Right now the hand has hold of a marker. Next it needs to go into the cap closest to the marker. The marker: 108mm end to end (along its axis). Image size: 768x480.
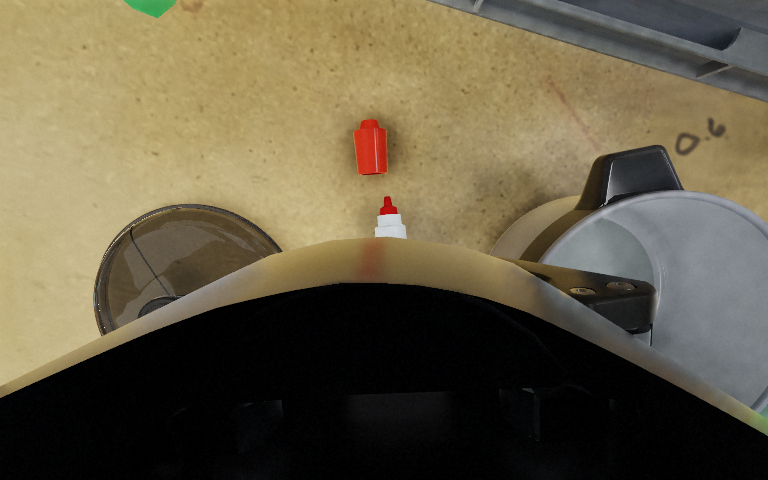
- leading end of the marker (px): (387, 196)
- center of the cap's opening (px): (372, 173)
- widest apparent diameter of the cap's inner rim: 24 px
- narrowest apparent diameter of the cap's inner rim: 2 px
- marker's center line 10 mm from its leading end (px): (388, 215)
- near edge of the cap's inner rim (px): (372, 173)
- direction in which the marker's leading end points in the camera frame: [-0.09, -1.00, 0.00]
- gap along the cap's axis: 12.8 mm
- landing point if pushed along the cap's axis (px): (385, 172)
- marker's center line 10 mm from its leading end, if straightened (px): (388, 215)
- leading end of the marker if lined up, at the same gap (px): (374, 197)
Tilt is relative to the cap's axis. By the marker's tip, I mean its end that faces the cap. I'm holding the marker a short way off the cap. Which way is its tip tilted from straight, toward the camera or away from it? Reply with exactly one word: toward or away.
away
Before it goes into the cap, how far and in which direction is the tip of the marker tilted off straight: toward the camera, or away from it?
9° away from the camera
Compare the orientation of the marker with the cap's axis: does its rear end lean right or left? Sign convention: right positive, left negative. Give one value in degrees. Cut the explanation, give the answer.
1
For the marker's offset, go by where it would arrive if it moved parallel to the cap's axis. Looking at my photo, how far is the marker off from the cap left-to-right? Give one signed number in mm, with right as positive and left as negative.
+6.8 mm
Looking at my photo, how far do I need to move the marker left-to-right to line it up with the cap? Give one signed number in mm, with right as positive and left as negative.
-6.8 mm
